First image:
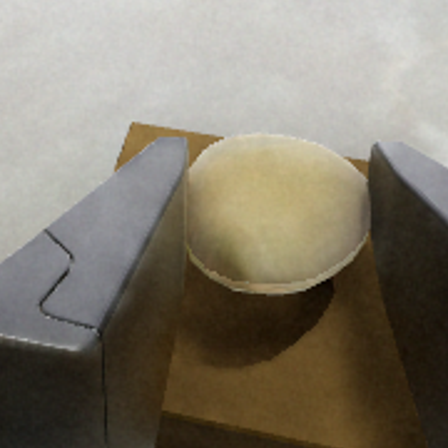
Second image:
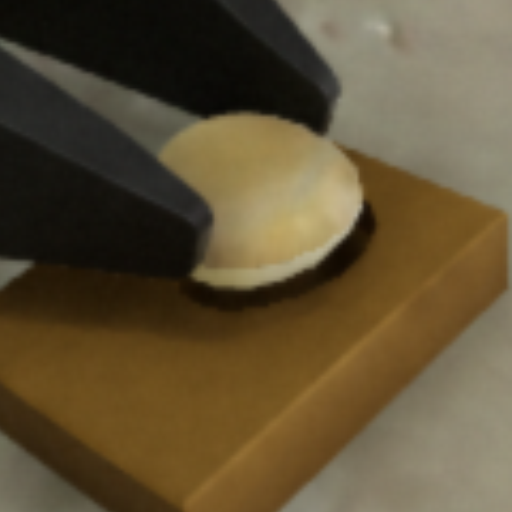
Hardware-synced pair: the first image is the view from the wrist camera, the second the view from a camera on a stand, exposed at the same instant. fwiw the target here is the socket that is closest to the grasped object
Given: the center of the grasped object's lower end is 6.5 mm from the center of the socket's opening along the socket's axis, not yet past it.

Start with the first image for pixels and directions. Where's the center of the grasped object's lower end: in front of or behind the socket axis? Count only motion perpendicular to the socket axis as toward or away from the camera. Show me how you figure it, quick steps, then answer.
The first image: lower end at (272, 228), socket at (233, 268)
The second image: lower end at (250, 222), socket at (260, 232)
Let g be the gap along the axis, d the offset away from the first image's camera, and s the offset to the right in the first image
s ≈ 5.1 mm
In the first image it looks 6.1 mm out along the axis: 0.52 g + 0.85 d - 0.04 s = 6.1
In the second image it looks 1.5 mm out along the axis: 0.8 g - 0.42 d - 0.44 s = 1.5
Solving: g = 6.5 mm, d = 3.4 mm
So: behind

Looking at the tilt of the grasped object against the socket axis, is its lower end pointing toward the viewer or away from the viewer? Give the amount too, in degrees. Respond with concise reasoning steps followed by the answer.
Lower end at (272, 228)
10 mm back along its center line: (276, 178)
If it were straight, that would be at (277, 186)
The difference has a component of 8.2 px away from the viewer
At about 5.85 px/mm, that's 8.2 / 5.85 = 1.4 mm
Its tail end leans asin(1.4 / 10) = 8° that way, so its lower end points toward the viewer
So: toward, 8°

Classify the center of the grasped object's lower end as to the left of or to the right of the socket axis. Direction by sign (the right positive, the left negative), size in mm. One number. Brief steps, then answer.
Lower end at (272, 228), socket at (233, 268)
Gap along the axis ≈ 6.5 mm
Pushed straight in, it lands at (269, 252)
Its miss has a component of 34.4 px to the right
Scale that way ≈ 6.72 px/mm
Offset = 34.4 / 6.72 = 5.1 mm
So: 5.1
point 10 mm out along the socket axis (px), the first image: (235, 230)
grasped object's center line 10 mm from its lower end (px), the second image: (250, 160)
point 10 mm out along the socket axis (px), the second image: (251, 172)
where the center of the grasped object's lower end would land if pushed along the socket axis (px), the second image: (257, 261)

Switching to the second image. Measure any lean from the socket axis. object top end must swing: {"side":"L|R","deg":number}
{"side":"L","deg":7}
